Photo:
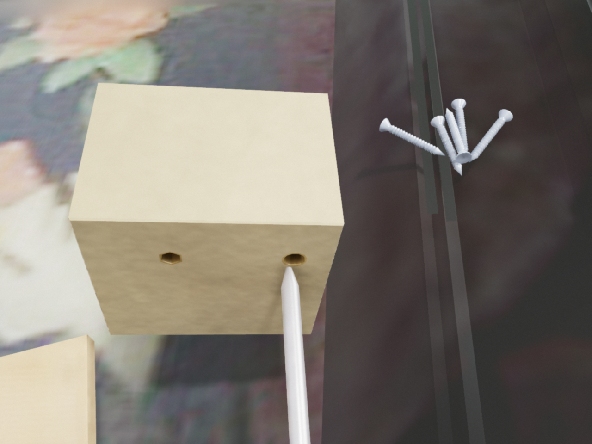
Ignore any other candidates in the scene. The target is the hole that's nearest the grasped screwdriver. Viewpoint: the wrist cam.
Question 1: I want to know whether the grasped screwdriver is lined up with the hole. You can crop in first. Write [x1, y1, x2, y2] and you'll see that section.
[190, 210, 360, 380]
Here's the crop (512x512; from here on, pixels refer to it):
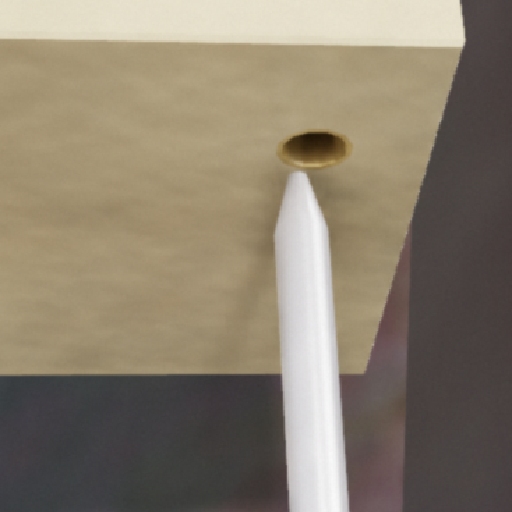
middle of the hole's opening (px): x=314, y=149
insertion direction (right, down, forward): [-0.05, -0.81, 0.58]
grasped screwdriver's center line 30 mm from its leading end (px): x=316, y=478
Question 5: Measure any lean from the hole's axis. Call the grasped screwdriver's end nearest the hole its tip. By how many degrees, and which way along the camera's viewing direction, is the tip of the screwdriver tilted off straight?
4° toward the camera
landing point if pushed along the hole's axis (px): x=297, y=168
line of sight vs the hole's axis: 58°
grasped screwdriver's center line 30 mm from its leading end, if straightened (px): x=313, y=470
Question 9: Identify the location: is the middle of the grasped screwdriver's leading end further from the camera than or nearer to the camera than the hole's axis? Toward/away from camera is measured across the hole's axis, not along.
further
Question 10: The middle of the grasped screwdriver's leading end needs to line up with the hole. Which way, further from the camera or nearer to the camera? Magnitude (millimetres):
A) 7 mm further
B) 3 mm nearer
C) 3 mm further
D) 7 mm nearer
B
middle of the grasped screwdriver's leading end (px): x=297, y=175
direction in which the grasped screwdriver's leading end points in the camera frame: [-0.06, -0.85, 0.53]
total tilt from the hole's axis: 4°
